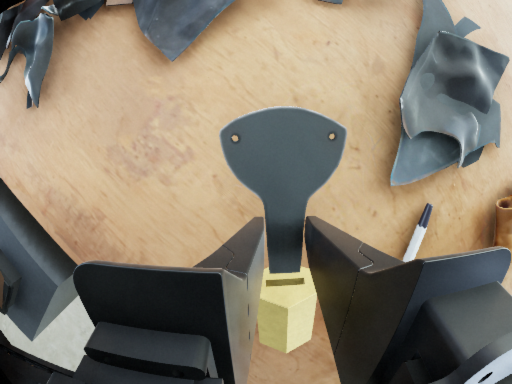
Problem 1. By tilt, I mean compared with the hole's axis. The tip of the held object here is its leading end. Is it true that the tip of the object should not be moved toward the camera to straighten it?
Yes
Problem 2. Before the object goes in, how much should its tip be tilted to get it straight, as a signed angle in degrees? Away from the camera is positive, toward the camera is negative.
+4.6°
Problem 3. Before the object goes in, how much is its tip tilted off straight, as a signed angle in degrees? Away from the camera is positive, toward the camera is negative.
-4.6°
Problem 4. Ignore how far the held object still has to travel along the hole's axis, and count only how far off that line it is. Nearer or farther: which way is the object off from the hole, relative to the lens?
Nearer
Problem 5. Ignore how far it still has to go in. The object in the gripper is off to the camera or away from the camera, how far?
To the camera, 4.7 mm.
